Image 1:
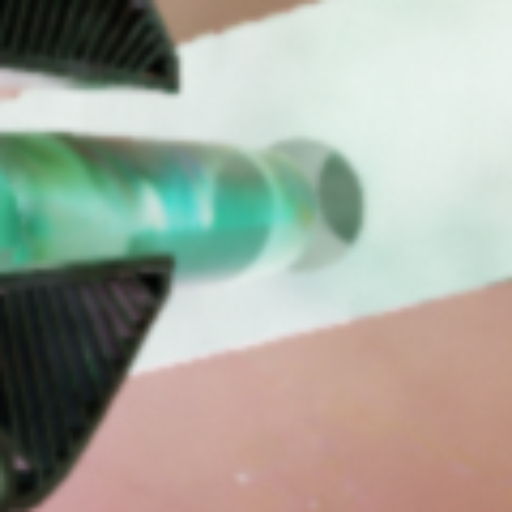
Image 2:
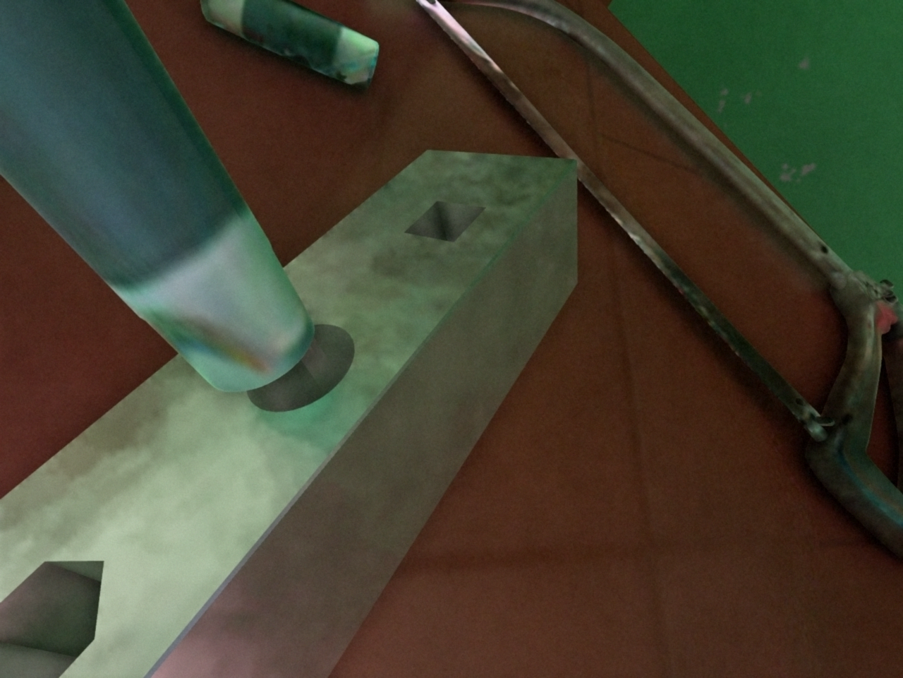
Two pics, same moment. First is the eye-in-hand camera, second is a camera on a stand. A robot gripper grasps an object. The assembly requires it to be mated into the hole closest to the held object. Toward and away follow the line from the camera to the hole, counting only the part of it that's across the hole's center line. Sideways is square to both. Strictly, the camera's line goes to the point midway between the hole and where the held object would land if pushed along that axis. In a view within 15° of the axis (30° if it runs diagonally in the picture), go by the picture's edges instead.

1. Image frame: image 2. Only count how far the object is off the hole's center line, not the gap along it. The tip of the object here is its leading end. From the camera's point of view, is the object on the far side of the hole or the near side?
The near side

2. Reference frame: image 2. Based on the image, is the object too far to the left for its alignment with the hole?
Yes

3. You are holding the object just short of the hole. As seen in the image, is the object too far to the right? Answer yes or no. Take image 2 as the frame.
No

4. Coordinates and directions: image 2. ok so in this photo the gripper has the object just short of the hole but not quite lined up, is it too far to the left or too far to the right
too far to the left

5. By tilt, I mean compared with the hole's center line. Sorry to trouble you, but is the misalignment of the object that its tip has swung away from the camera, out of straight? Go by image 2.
No
